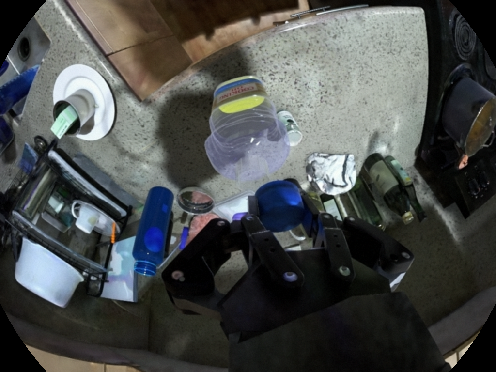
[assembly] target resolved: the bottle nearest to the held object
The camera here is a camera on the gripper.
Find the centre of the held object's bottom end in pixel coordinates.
(276, 195)
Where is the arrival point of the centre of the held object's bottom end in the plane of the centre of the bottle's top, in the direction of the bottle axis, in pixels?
(271, 174)
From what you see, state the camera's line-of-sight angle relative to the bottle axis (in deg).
46.7
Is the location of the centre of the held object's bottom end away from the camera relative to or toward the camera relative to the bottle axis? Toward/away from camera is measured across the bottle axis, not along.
Toward
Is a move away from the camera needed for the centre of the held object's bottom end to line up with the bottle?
Yes
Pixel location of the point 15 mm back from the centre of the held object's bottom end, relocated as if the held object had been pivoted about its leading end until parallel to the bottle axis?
(279, 209)
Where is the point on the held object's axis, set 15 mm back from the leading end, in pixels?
(279, 209)
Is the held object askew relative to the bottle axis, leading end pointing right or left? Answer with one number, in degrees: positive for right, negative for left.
0.7
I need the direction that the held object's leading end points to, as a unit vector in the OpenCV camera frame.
[-0.05, -0.73, 0.68]
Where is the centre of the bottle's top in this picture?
(253, 181)
